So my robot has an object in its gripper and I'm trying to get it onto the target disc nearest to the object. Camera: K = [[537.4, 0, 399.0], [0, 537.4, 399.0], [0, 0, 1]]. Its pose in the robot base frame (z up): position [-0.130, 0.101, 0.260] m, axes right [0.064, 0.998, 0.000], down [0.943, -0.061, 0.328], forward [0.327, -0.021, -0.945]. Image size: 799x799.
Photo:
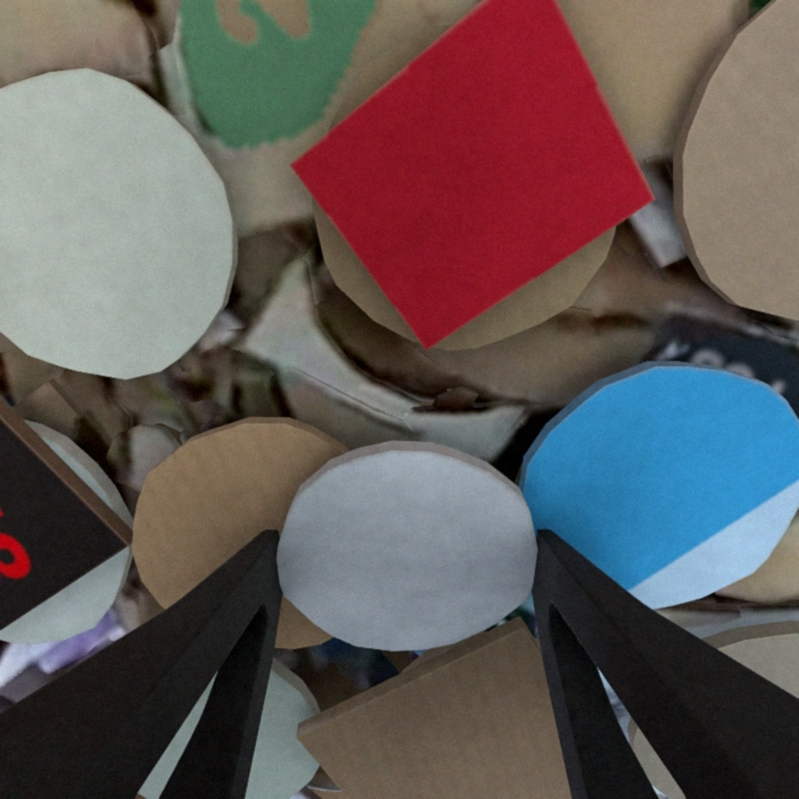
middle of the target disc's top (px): (263, 546)
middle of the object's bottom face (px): (407, 552)
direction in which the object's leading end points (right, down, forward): [-0.02, -0.43, 0.90]
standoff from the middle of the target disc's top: 3 mm
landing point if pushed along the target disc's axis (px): (407, 542)
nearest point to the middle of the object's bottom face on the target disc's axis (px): (259, 555)
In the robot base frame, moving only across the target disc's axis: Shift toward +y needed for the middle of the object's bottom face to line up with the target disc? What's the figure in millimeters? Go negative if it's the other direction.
-32
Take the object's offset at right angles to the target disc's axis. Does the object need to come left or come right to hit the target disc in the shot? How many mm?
Left, 31 mm
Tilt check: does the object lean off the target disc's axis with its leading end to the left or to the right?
left
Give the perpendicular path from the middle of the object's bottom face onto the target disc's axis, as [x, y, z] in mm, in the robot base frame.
[-1.1, -31.7, 0.0]
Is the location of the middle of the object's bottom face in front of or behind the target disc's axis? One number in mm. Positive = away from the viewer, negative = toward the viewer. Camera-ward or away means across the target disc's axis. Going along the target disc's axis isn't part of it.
-7
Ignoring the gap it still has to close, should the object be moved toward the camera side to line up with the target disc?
No
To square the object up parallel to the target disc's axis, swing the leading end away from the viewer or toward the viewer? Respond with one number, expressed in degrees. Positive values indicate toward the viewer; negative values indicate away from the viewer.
-6
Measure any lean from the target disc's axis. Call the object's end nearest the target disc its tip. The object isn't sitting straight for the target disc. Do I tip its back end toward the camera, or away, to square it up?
Toward
